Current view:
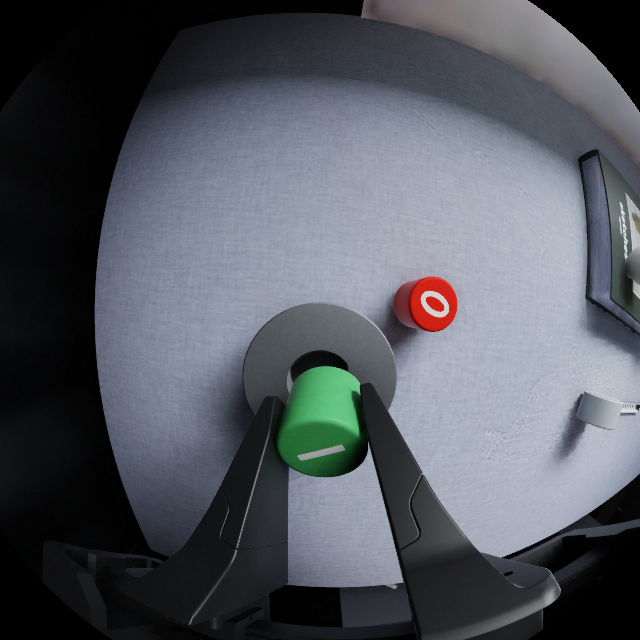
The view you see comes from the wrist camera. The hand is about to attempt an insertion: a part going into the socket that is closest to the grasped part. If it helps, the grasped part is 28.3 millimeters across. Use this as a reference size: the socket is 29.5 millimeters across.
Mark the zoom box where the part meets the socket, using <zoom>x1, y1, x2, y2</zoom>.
<zoom>270, 300, 430, 460</zoom>
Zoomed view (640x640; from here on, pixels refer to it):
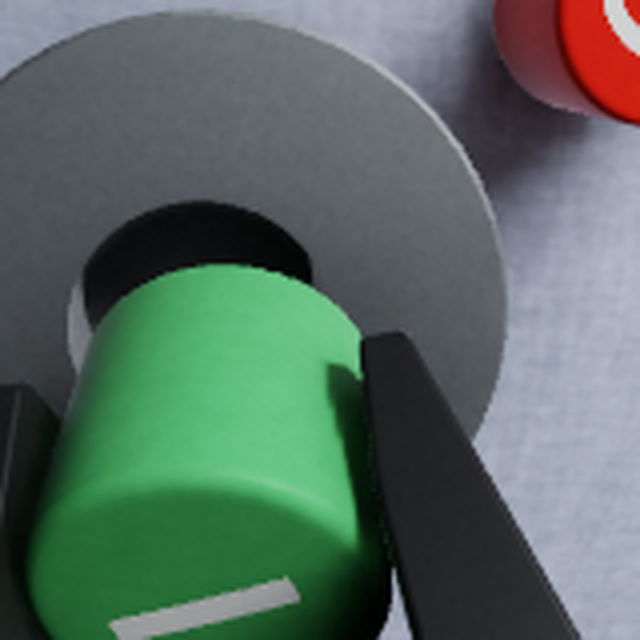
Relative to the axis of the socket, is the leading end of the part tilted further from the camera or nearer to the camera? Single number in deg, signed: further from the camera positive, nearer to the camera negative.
-17
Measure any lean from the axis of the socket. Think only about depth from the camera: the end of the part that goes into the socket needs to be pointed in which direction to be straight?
Away from the camera
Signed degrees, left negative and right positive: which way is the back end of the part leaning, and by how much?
-7°
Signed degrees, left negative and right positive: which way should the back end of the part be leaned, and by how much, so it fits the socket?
+7°
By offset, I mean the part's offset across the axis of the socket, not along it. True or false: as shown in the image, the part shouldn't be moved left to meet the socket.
False
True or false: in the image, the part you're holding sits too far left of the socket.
False
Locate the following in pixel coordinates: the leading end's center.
[229, 384]
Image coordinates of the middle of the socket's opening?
[200, 331]
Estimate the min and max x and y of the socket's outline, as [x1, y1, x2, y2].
[68, 201, 331, 451]
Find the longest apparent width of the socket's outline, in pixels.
264 px
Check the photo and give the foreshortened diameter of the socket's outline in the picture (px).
250 px
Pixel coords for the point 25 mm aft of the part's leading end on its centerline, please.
[207, 572]
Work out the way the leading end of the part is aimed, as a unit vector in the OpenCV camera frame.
[0.09, -0.35, 0.93]
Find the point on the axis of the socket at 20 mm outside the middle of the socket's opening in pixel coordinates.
[203, 392]
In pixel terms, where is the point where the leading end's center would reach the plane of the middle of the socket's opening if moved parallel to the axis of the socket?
[223, 336]
